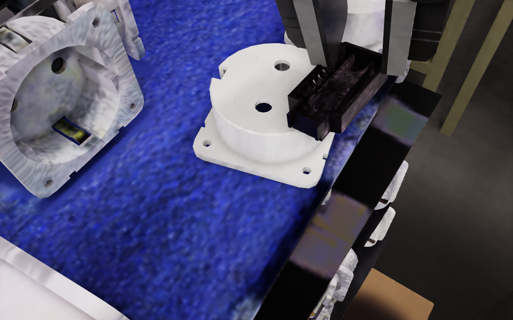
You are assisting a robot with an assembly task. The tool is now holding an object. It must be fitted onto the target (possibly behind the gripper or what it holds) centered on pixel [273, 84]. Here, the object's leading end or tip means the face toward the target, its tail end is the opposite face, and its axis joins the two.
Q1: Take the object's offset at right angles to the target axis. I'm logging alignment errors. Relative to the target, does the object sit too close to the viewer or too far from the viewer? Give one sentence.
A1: It sits too close to the viewer.

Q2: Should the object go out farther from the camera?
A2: Yes

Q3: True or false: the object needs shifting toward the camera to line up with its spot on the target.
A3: False

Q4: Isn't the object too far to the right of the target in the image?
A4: Yes

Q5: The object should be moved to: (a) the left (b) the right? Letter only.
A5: a

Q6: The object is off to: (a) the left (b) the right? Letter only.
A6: b

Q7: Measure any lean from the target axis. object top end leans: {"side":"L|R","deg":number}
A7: {"side":"L","deg":7}

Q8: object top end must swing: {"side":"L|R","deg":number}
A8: {"side":"R","deg":7}

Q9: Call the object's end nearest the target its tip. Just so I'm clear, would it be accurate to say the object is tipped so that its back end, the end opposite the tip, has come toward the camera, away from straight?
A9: No

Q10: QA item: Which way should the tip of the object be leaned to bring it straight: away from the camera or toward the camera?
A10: The tip should be leaned 2° away from the camera.

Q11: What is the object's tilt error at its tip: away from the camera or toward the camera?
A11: The tip is off by 2° toward the camera.
